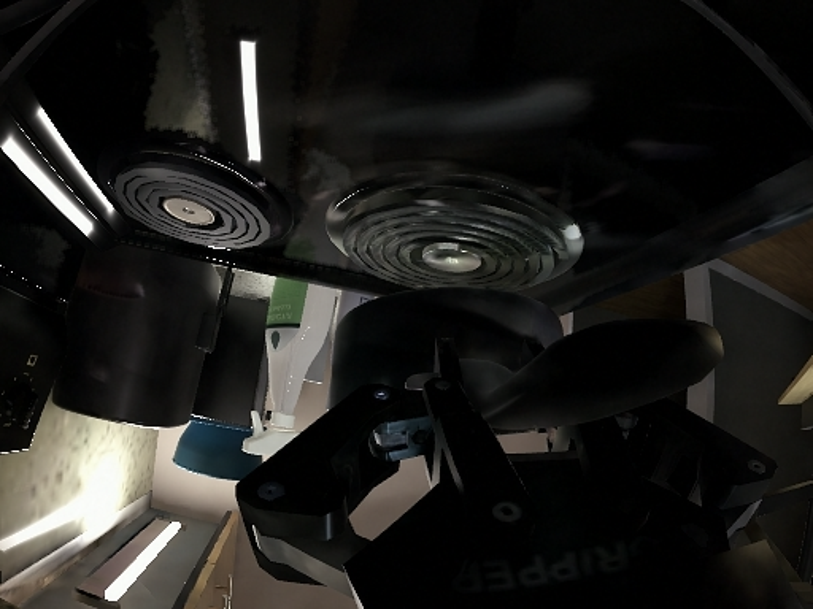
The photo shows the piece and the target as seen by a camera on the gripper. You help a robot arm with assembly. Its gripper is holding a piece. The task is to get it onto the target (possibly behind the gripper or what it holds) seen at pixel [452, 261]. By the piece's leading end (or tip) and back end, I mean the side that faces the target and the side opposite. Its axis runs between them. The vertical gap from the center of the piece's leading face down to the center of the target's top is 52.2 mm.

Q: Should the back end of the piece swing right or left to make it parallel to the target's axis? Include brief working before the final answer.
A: Leading end at (448, 326)
10 mm back along its center line: (448, 338)
If it were straight, that would be at (447, 338)
The difference has a component of 1.6 px right
At about 1.21 px/mm, that's 1.6 / 1.21 = 1.3 mm
Its back end leans asin(1.3 / 10) = 7° that way, so its leading end points left
=> left
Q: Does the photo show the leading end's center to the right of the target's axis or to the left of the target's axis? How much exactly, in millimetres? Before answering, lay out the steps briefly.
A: Leading end at (448, 326), target at (452, 261)
Gap along the axis ≈ 52.2 mm
Pushed straight on, it lands at (454, 268)
Its miss has a component of 3.3 px right
Scale that way ≈ 1.18 px/mm
Offset = 3.3 / 1.18 = 2.8 mm
=> right, 2.8 mm
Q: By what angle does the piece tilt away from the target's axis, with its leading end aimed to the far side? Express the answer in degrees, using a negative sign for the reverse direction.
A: 6
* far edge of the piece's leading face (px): (446, 353)
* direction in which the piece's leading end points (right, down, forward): [0.01, -0.93, 0.37]
